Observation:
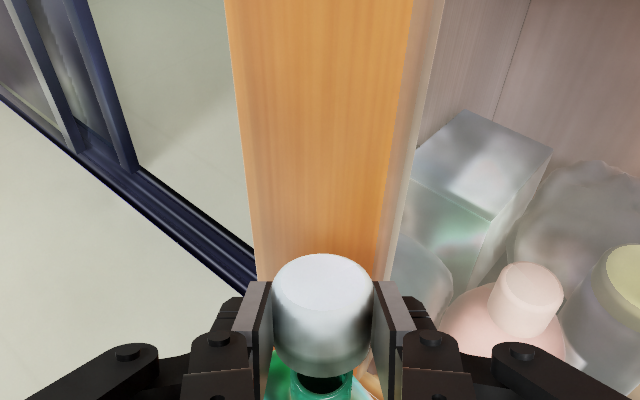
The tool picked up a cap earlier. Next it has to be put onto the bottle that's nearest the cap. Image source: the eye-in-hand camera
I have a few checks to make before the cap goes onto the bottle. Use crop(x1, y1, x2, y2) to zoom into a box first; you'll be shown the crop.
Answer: crop(220, 220, 400, 400)
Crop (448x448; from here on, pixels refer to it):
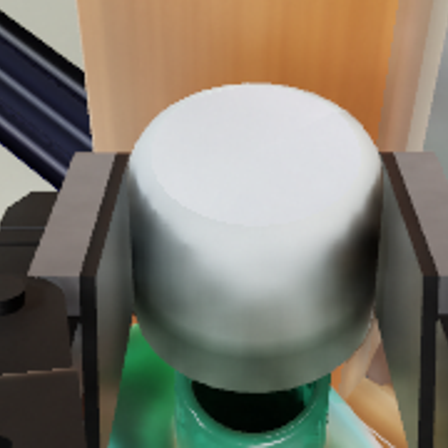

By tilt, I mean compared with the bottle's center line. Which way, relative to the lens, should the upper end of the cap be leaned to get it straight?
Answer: Toward the lens

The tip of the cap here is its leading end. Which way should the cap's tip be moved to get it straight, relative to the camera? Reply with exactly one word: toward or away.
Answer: away

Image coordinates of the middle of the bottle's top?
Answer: [253, 370]

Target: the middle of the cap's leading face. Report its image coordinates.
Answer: [254, 294]

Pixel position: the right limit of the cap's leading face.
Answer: [374, 297]

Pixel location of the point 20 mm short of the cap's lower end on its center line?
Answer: [255, 176]

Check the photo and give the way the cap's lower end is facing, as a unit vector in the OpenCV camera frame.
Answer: [-0.01, 0.85, 0.52]

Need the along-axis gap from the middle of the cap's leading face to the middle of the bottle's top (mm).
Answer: 21 mm

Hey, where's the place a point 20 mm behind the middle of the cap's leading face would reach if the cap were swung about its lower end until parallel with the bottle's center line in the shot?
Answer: [257, 208]

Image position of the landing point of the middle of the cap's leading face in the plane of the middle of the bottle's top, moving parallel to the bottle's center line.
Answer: [250, 369]
